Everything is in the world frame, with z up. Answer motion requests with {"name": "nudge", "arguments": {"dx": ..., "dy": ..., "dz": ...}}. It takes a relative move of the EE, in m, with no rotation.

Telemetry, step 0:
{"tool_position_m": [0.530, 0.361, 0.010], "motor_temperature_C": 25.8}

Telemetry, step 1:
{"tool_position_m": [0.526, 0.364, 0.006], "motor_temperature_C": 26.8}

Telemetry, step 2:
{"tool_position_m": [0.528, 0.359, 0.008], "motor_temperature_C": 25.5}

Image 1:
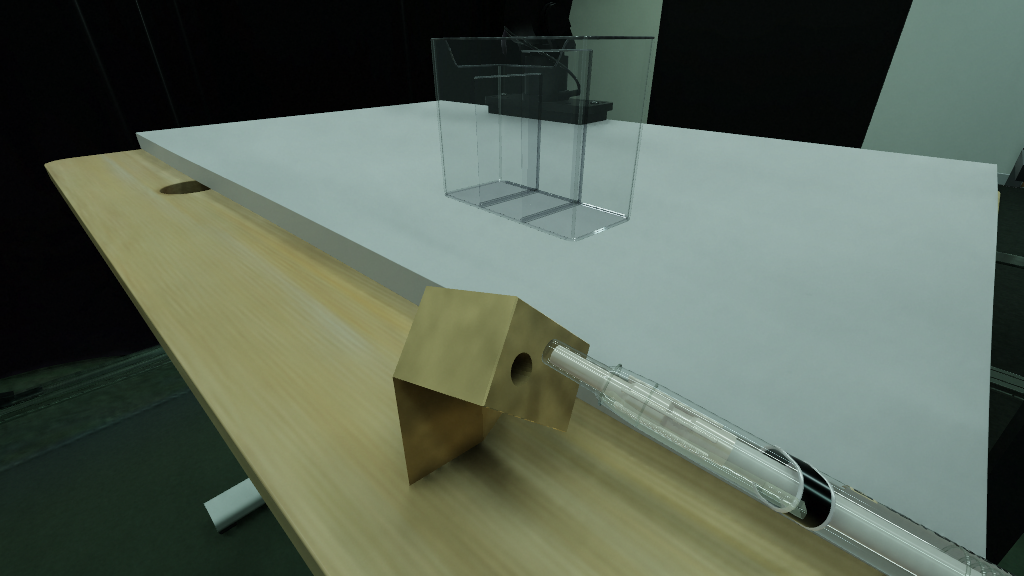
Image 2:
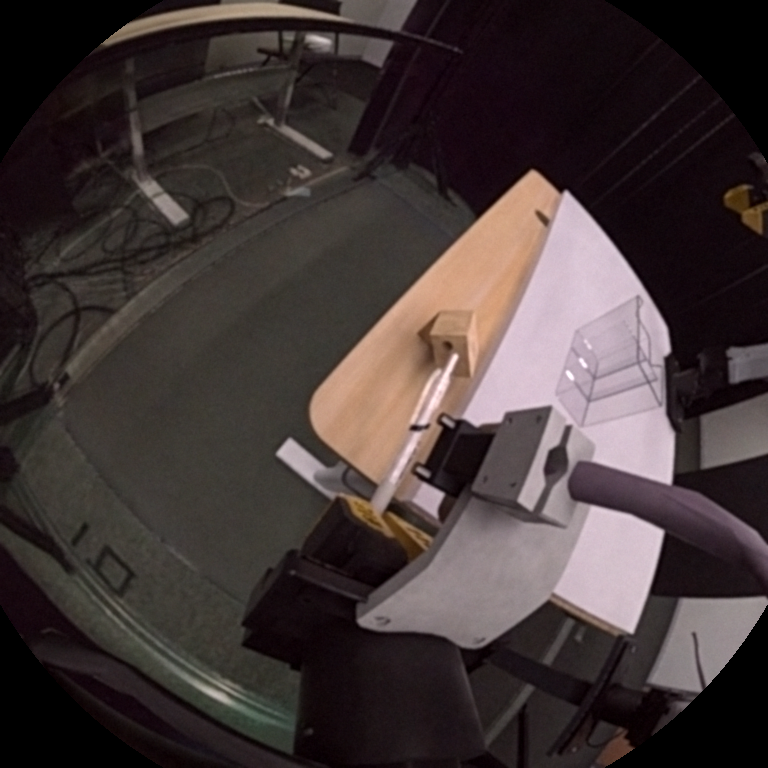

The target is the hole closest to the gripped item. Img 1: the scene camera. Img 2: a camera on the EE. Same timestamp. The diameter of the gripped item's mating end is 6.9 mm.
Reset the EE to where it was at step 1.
{"name": "nudge", "arguments": {"dx": -0.002, "dy": 0.005, "dz": -0.002}}
